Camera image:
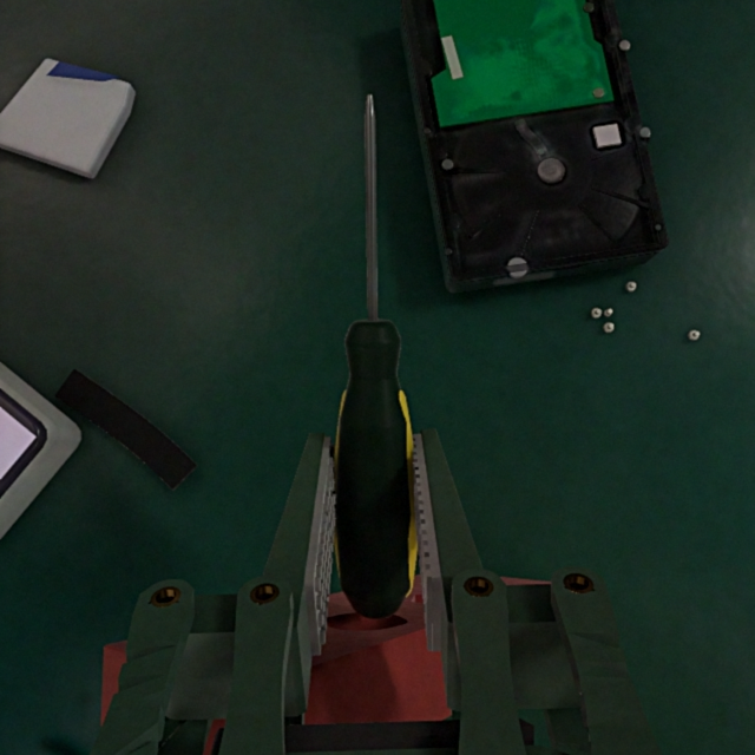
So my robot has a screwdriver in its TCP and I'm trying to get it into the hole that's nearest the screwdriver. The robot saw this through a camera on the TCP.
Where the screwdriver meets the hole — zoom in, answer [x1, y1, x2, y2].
[240, 370, 570, 700]
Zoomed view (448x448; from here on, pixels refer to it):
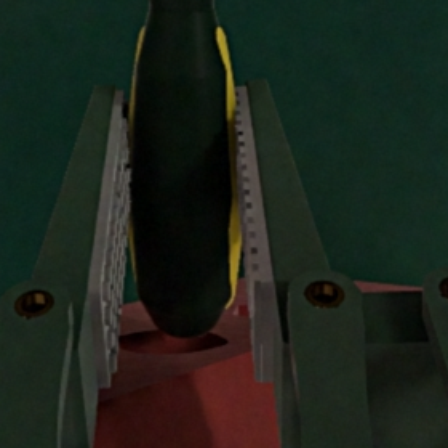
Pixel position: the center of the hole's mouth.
[168, 340]
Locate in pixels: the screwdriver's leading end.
[185, 328]
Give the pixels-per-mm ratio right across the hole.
4.3
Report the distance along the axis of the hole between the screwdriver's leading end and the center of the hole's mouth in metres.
0.0024 m
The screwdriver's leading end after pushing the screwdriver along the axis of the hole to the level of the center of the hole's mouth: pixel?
[185, 338]
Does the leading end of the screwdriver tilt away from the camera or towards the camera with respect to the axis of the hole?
Away
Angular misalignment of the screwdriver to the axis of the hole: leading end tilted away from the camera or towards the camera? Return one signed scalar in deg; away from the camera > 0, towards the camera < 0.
+18.5
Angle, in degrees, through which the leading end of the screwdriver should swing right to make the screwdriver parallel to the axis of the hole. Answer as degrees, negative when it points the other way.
+0.1
